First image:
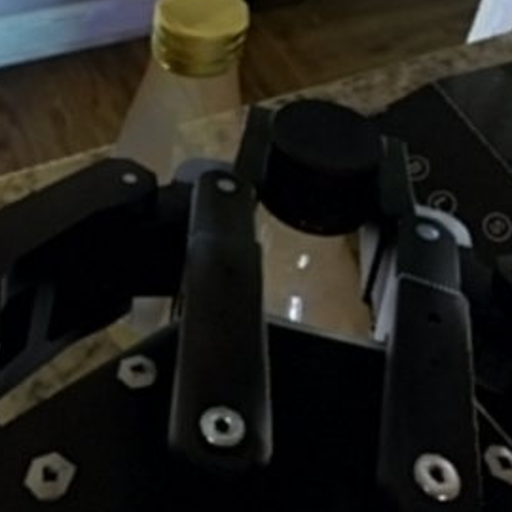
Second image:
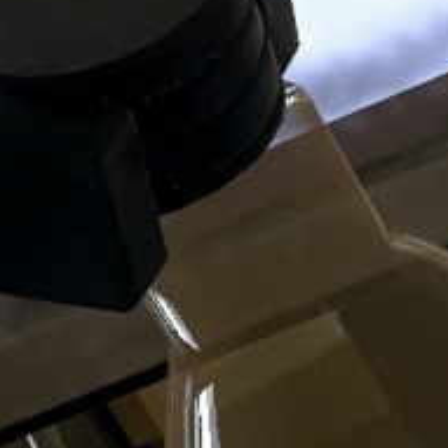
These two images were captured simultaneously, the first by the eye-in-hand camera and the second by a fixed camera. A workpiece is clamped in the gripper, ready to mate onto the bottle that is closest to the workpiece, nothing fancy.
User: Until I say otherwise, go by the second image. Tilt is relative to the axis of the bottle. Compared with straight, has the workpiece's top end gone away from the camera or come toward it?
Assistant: Toward

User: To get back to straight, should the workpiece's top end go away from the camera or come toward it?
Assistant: Away

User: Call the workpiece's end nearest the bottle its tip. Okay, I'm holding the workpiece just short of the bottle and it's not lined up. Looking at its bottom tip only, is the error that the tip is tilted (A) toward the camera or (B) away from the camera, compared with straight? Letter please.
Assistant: B

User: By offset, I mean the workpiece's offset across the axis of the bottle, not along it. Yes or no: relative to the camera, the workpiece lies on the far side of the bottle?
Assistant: Yes

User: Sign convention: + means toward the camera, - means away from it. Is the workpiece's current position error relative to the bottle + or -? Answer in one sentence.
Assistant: The error is -.

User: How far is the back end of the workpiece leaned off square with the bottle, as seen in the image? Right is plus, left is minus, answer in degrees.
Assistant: 8°

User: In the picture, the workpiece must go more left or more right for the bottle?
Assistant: More right
